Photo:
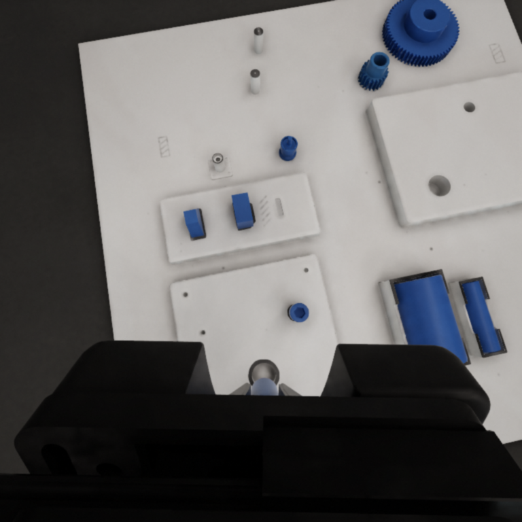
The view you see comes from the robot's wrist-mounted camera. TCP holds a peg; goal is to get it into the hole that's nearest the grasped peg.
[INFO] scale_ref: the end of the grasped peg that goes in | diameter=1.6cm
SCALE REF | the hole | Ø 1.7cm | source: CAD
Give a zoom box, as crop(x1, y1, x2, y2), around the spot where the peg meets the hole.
crop(220, 360, 320, 460)
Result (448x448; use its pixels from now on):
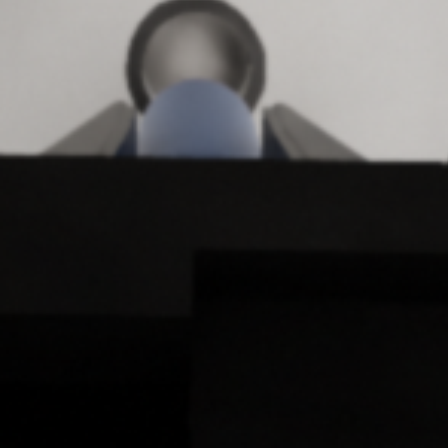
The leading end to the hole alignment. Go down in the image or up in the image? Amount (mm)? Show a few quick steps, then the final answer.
Leading end at (197, 140), hole at (196, 68)
Gap along the axis ≈ 30.5 mm
Pushed straight in, it lands at (194, 89)
Its miss has a component of 20.7 px down in the image
Scale that way ≈ 6.75 px/mm
Offset = 20.7 / 6.75 = 3.1 mm
So: up, 3.1 mm
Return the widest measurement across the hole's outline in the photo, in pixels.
115 px
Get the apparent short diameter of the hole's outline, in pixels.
109 px
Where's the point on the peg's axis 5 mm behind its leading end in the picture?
(198, 150)
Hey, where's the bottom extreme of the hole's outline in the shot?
(196, 127)
